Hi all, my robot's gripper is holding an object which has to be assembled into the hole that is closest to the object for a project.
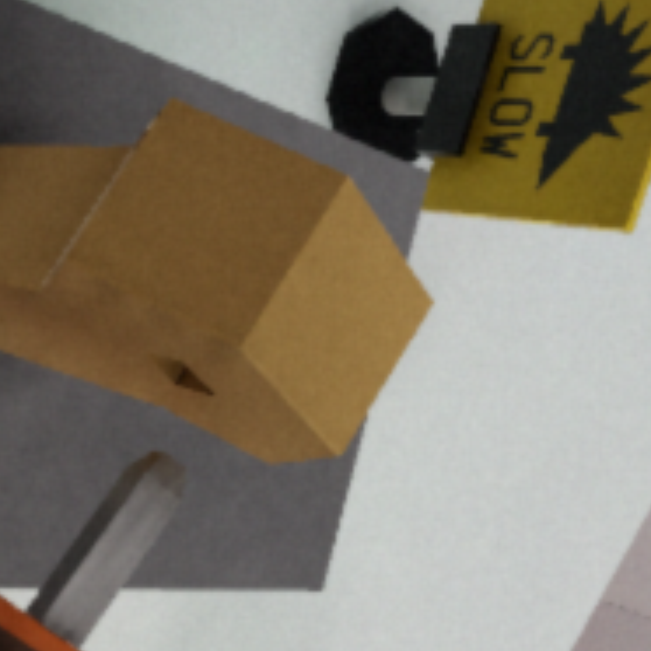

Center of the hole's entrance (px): (179, 373)
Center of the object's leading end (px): (170, 460)
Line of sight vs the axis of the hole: 75 deg
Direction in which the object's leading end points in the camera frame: [0.57, -0.82, 0.12]
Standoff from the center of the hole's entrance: 10.2 mm
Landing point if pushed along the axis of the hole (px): (209, 397)
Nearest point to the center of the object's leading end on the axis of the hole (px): (139, 436)
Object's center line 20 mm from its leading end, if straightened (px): (92, 585)
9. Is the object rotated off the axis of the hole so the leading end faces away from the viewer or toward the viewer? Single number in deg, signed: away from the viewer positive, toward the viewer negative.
-1
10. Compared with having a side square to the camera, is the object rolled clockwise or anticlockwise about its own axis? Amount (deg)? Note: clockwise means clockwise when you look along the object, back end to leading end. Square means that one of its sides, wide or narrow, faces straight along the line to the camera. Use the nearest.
Hard to tell from this view: probably between 28 deg clockwise and 4 deg anticlockwise. I'd look again from closer, or from another side.
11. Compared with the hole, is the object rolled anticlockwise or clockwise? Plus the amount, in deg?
Unclear from this view: probably between 15 deg anticlockwise and 47 deg anticlockwise. A closer look or another angle would help.
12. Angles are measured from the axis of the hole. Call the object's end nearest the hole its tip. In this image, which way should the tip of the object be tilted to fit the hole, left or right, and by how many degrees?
Left, 3 degrees
